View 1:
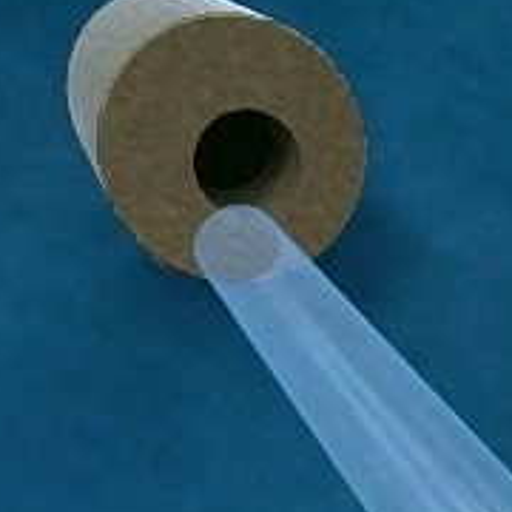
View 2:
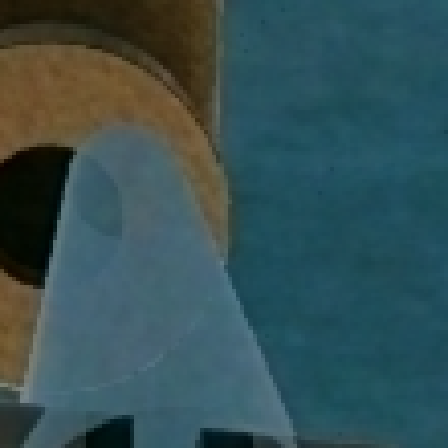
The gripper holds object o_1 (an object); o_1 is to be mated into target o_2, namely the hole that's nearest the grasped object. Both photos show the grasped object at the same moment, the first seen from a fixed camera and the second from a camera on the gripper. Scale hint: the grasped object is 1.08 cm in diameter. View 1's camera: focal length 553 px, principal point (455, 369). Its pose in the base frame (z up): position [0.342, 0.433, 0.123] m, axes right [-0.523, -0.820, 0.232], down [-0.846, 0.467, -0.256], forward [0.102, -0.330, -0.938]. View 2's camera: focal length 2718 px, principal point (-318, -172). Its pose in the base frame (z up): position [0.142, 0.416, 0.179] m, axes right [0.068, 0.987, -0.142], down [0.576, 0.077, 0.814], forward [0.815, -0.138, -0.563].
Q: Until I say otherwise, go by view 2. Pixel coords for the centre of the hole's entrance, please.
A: (50, 217)
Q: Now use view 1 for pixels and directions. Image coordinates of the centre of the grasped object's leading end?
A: (238, 246)
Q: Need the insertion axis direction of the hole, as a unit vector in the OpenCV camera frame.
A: [-0.56, -0.55, 0.62]
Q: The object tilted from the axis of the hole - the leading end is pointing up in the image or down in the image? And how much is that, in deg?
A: 3° up
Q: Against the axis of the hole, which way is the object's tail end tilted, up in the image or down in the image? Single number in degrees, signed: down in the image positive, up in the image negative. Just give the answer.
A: +3
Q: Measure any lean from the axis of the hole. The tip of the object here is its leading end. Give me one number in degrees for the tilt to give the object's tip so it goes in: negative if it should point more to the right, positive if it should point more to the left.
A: -2°
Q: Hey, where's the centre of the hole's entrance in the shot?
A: (250, 166)
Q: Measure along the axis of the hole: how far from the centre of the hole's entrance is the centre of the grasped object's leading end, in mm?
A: 9.0 mm
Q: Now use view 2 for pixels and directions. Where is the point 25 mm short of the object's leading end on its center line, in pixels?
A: (127, 202)
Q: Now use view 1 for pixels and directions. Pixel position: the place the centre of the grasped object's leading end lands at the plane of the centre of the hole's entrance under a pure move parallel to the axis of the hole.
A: (218, 219)
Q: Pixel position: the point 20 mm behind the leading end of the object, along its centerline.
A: (305, 329)
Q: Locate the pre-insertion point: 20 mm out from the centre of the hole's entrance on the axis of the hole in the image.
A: (309, 223)
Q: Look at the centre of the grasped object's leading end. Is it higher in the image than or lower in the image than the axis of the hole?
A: Lower
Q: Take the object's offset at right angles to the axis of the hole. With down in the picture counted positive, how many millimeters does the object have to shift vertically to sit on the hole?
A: -6.1 mm
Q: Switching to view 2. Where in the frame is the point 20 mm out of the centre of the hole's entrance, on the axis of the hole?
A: (49, 246)
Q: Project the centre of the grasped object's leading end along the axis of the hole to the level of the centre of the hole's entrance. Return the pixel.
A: (123, 171)
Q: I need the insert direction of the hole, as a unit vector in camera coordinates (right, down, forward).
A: [0.14, 0.01, 0.99]
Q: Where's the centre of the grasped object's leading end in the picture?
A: (125, 182)
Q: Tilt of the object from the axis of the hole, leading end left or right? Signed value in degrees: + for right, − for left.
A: +1
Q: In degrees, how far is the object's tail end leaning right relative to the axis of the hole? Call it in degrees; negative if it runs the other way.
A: -1
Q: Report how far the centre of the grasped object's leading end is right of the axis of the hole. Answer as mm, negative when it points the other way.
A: +7.2
